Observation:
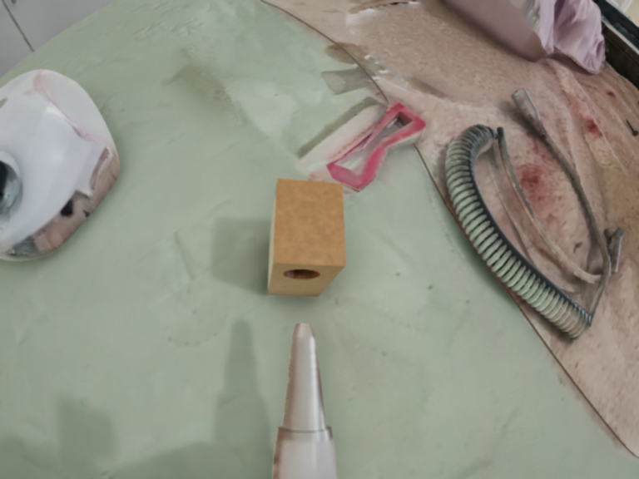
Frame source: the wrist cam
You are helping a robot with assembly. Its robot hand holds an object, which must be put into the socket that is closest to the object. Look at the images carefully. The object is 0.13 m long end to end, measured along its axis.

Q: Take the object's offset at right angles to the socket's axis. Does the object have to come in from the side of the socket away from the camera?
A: No
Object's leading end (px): [303, 323]
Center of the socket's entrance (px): [301, 274]
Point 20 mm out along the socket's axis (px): [301, 330]
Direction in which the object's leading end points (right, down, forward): [-0.01, -0.93, 0.37]
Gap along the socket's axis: 18.2 mm
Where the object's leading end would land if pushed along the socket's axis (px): [303, 272]
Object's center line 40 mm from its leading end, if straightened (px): [304, 441]
